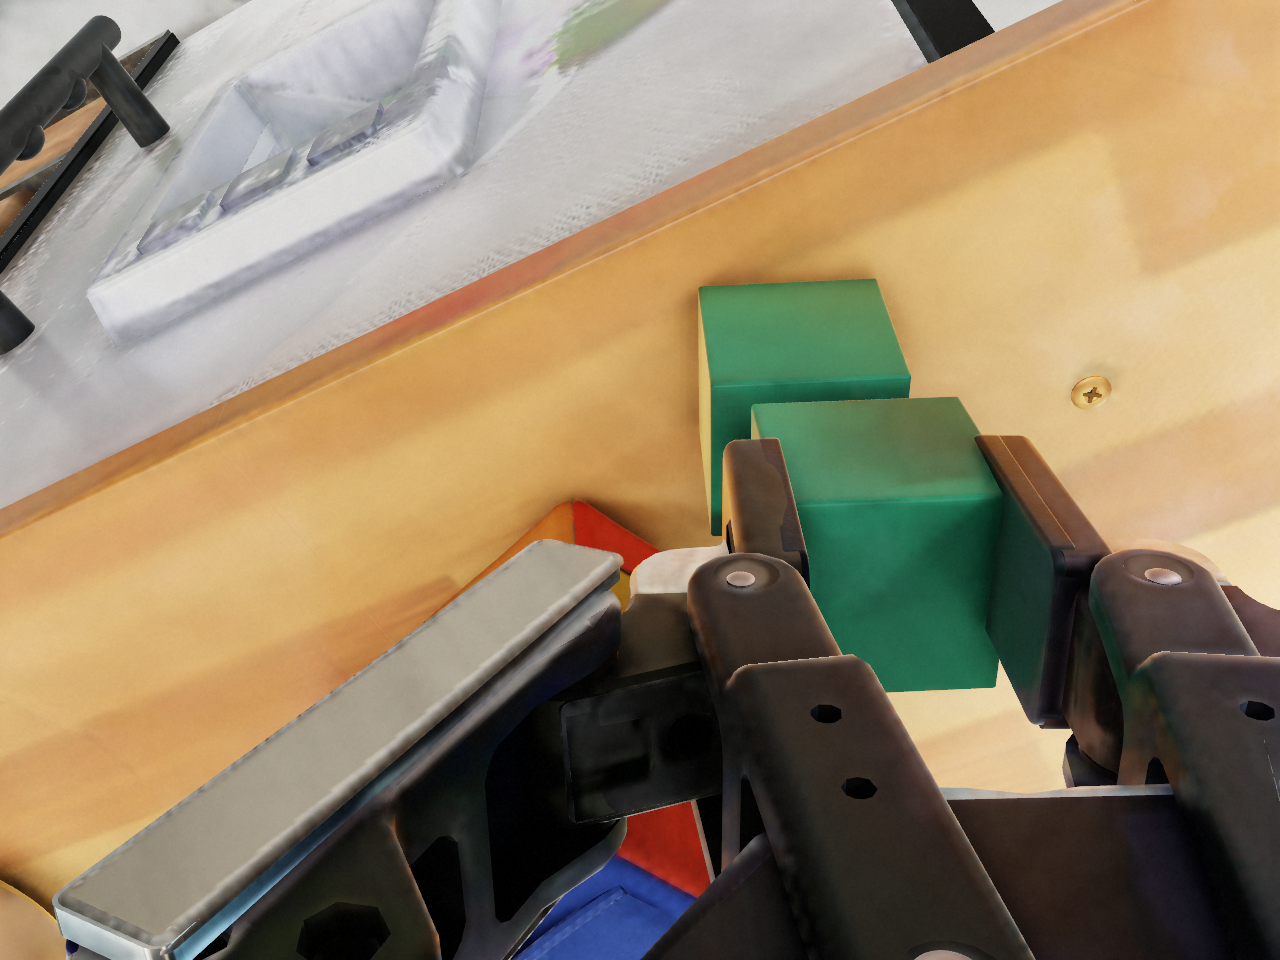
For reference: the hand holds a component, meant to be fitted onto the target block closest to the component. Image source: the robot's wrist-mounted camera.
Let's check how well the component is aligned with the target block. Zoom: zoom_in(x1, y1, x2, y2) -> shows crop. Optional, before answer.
zoom_in(520, 210, 1080, 770)
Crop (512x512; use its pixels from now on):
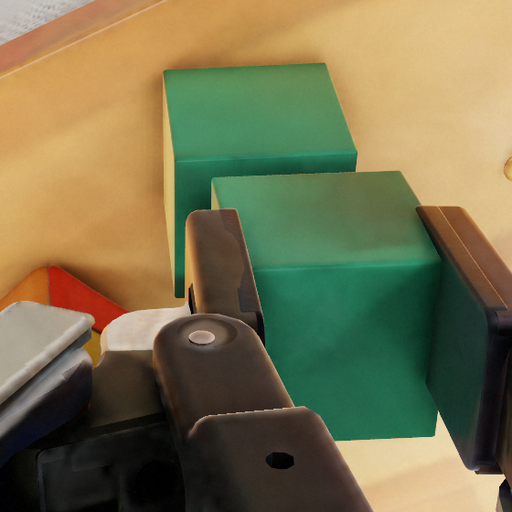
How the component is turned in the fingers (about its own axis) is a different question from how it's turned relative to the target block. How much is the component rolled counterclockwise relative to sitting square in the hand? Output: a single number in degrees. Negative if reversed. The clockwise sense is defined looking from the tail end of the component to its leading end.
0
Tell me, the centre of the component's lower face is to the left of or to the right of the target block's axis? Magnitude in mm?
5.1 mm right
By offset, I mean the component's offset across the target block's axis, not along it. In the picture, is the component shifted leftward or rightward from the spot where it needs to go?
It's shifted rightward.
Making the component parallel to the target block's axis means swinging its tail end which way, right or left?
left
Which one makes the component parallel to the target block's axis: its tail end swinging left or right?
left
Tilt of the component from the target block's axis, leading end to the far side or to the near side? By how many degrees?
9° to the far side
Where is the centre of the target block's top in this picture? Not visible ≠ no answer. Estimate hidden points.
(262, 229)
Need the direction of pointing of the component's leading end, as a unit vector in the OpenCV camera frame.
[-0.03, -0.47, 0.88]
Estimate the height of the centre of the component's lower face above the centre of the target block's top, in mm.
9.3
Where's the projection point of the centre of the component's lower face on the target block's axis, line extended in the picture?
(270, 264)
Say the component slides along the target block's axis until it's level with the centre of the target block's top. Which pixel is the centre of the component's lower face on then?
(292, 221)
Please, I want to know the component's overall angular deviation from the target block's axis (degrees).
10
